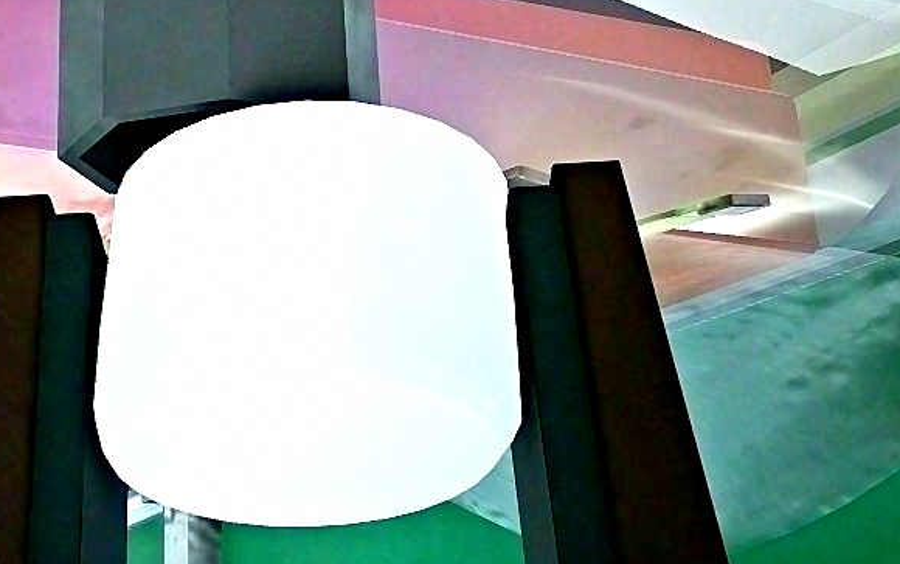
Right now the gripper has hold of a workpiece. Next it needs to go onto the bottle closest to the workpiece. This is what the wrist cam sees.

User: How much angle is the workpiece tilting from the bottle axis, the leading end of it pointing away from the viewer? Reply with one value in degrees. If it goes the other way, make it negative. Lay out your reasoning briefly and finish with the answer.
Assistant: If it were straight, the workpiece would be seen about 73° from end-on
It's seen about 59° from end-on
Its rear end leans 73 - 59 = 14° toward the viewer, so its leading end points away from the viewer
Final answer: 14

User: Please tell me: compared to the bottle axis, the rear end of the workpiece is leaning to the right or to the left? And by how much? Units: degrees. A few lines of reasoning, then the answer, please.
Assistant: Leading end at (310, 211)
10 mm back along its center line: (315, 338)
If it were straight, that would be at (317, 350)
The difference has a component of 1.8 px to the left
At about 14.63 px/mm, that's 1.8 / 14.63 = 0.1 mm
Its rear end leans asin(0.1 / 10) = 1° that way, so its leading end points to the right
Final answer: left, 1°

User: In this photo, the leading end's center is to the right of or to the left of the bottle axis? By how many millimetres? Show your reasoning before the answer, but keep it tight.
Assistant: Leading end at (310, 211), bottle at (223, 156)
Gap along the axis ≈ 4.1 mm
Pushed straight on, it lands at (308, 156)
Its miss has a component of 85.1 px to the right
Scale that way ≈ 13.83 px/mm
Offset = 85.1 / 13.83 = 6.2 mm
Final answer: right, 6.2 mm

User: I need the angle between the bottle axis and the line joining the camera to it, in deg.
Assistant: 71°

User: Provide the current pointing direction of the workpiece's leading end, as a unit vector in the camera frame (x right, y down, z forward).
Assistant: [0.00, -0.81, 0.59]
